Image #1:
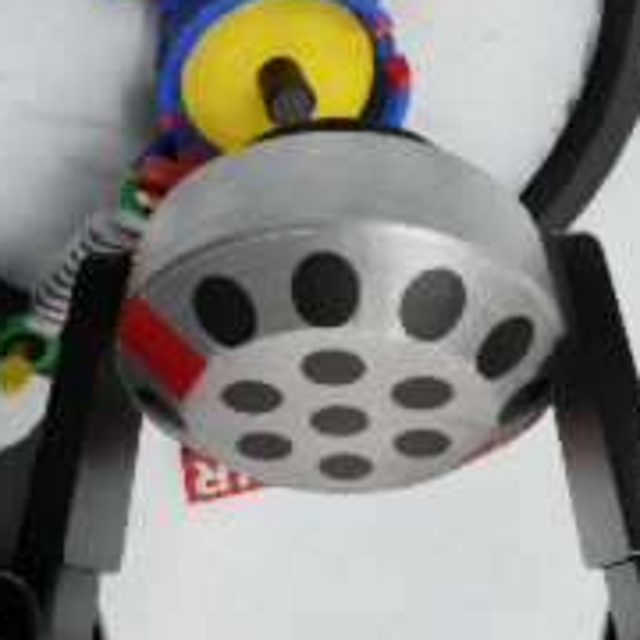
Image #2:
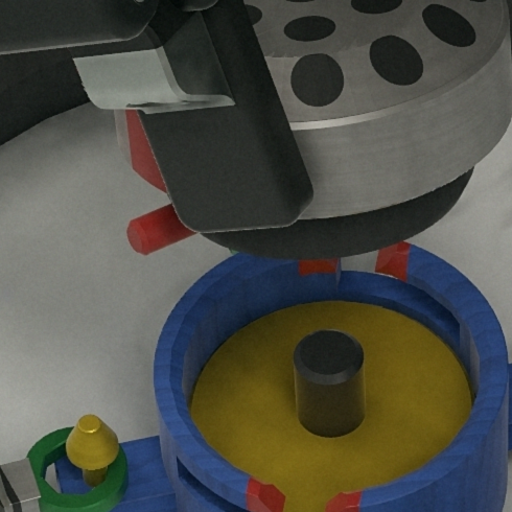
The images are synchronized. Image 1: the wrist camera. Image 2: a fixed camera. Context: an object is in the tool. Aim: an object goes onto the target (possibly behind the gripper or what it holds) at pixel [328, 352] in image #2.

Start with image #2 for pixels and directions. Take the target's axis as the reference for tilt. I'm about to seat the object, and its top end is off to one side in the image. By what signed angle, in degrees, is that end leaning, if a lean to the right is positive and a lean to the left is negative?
-2°
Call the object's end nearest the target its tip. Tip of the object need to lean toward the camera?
No
